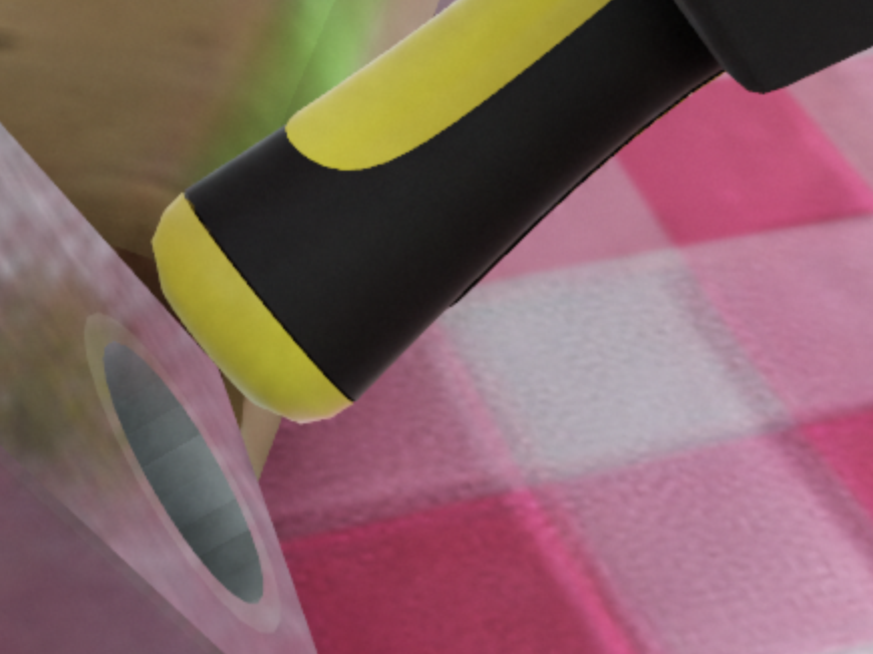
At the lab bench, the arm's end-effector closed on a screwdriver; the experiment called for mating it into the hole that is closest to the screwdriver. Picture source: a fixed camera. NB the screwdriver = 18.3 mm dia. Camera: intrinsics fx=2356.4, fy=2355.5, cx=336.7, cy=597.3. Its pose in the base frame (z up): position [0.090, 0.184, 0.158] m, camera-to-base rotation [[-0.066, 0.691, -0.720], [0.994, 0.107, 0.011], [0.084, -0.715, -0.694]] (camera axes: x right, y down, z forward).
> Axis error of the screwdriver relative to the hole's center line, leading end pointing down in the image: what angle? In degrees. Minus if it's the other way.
9
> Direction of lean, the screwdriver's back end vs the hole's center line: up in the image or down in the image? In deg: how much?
9 deg up
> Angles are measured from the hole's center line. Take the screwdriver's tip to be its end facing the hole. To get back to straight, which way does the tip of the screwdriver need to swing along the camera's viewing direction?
Away from the camera
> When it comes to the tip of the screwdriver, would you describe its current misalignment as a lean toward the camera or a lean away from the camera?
Toward
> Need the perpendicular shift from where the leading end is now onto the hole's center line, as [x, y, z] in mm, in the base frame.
[8.8, 3.0, -0.6]
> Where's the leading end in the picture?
[210, 346]
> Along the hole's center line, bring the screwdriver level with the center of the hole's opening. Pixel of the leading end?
[156, 377]
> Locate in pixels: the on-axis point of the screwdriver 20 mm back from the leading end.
[439, 158]
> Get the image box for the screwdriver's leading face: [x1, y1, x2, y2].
[134, 254, 284, 437]
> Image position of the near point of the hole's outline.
[155, 493]
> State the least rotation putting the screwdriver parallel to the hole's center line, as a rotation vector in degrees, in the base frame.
[-5, 4, -9]
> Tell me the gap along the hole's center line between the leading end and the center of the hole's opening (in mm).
4.4
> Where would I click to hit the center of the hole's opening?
[185, 472]
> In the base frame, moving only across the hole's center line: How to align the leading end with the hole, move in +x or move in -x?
+x
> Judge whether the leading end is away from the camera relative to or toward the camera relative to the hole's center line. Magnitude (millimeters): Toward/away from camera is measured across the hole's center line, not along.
6.6 mm away
